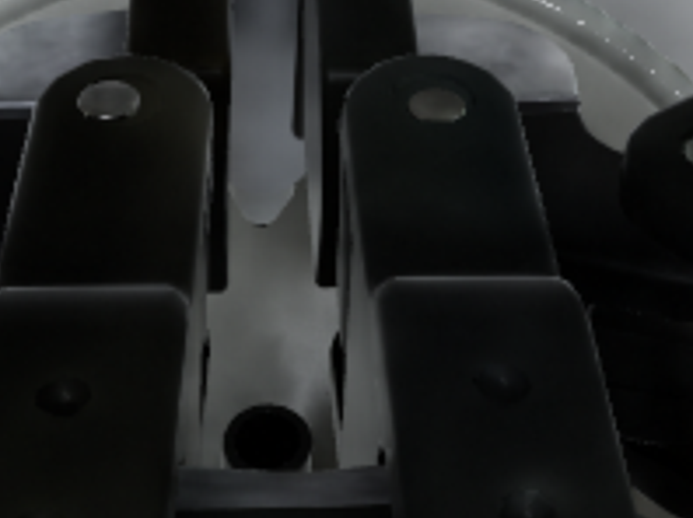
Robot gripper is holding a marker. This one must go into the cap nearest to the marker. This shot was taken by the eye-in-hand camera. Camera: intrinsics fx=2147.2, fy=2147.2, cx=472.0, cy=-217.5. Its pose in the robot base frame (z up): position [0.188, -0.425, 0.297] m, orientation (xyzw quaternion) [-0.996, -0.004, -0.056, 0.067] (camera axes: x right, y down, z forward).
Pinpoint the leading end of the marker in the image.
x=260, y=226
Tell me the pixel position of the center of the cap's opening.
x=267, y=440
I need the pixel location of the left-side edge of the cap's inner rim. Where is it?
x=234, y=440
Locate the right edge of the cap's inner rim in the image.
x=300, y=440
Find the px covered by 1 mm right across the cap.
8.9
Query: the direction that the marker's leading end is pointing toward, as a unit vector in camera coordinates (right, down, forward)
[-0.09, 0.64, 0.76]
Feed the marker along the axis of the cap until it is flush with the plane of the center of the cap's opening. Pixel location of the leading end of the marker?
x=254, y=402
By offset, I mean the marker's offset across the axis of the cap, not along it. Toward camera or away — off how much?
5.0 mm away from the camera.
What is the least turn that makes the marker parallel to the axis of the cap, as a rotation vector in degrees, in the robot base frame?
[-12, 0, 0]
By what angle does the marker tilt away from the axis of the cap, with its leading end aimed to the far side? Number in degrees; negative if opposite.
12
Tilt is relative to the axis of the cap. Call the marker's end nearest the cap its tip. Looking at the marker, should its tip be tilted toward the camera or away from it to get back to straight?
toward
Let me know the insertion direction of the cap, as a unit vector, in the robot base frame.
[0.00, -0.70, -0.72]
